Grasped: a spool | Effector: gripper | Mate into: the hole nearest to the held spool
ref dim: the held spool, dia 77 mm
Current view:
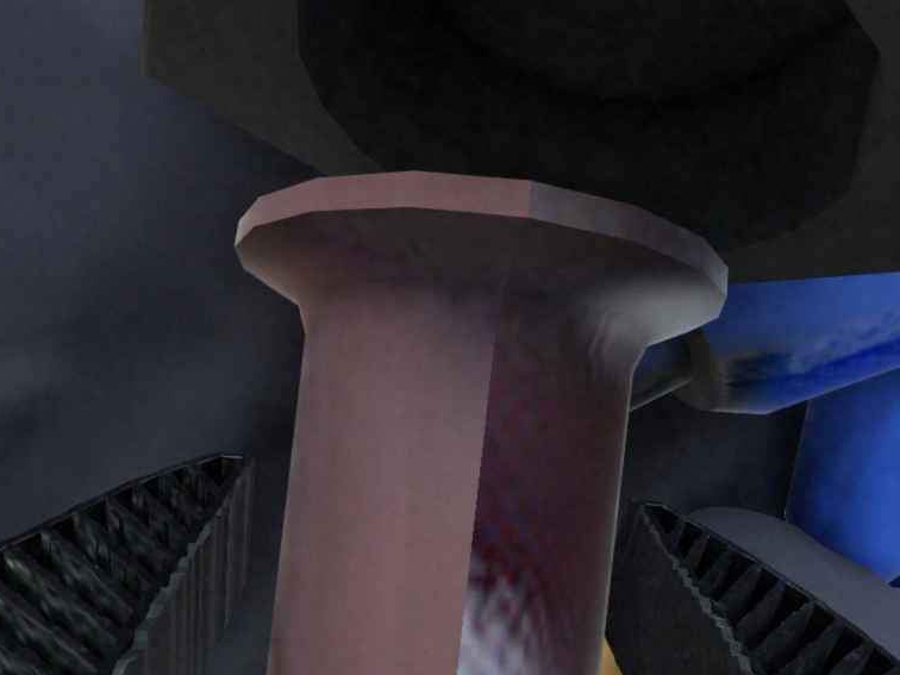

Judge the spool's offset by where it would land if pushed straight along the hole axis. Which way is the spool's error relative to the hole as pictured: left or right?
Left
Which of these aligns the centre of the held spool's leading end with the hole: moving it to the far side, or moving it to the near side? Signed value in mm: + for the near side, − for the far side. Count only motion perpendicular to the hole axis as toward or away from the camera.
16.3
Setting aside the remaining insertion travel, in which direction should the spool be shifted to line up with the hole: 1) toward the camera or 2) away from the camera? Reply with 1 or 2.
1
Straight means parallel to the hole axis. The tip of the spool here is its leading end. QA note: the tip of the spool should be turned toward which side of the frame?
Right
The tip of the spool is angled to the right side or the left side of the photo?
It is angled to the left side.
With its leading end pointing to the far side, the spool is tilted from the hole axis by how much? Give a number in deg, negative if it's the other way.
-1
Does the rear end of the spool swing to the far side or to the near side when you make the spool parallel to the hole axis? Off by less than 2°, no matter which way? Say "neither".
neither
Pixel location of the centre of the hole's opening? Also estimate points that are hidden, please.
(551, 143)
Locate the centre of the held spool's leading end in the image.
(475, 278)
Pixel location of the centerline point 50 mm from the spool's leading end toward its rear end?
(439, 580)
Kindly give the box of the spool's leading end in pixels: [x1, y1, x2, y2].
[238, 174, 723, 326]
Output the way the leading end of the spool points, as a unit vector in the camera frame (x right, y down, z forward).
[0.12, -0.98, 0.15]
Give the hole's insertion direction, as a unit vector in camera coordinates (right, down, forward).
[0.31, -0.94, 0.16]
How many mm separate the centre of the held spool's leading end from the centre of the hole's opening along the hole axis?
18.5 mm
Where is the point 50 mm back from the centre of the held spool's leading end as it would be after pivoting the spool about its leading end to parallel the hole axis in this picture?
(380, 567)
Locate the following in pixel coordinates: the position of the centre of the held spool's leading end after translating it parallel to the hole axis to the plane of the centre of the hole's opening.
(506, 183)
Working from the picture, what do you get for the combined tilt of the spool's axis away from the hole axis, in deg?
11°
